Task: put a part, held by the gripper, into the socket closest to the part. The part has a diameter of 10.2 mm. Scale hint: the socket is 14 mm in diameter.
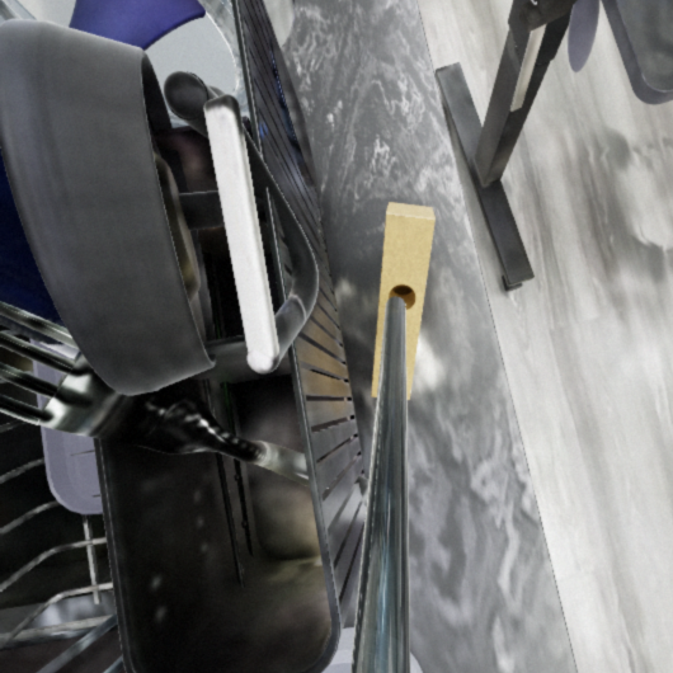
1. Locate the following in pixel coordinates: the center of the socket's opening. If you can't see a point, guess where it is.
[402, 297]
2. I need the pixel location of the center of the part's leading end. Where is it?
[395, 305]
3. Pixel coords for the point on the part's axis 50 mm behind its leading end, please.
[393, 352]
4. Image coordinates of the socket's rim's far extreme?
[401, 310]
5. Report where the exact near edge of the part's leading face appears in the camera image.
[396, 296]
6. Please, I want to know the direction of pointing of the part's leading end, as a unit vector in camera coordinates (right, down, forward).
[-0.01, -0.53, 0.85]
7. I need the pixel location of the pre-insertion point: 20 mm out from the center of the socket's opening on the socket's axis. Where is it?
[401, 312]
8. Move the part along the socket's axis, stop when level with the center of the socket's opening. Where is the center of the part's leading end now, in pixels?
[395, 303]
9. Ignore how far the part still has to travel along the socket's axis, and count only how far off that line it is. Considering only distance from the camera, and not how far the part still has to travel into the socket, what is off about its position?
It is too far from the camera
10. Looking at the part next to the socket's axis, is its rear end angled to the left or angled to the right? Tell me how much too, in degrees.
Right, 1 degree
